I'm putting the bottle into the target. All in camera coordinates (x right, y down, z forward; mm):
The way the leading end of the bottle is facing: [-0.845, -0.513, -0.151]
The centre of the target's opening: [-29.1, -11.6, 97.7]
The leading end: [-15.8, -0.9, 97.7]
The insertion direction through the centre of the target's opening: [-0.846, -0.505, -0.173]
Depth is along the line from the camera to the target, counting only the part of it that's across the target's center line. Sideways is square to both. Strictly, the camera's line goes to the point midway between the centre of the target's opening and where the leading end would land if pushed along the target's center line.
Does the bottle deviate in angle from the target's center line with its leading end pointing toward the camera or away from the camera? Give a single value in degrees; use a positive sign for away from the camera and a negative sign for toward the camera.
1.3

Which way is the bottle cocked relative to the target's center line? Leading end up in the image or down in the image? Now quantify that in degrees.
up, 0.5°

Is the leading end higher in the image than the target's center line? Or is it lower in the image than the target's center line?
lower

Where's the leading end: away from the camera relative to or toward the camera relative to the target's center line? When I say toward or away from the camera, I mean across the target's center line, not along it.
toward
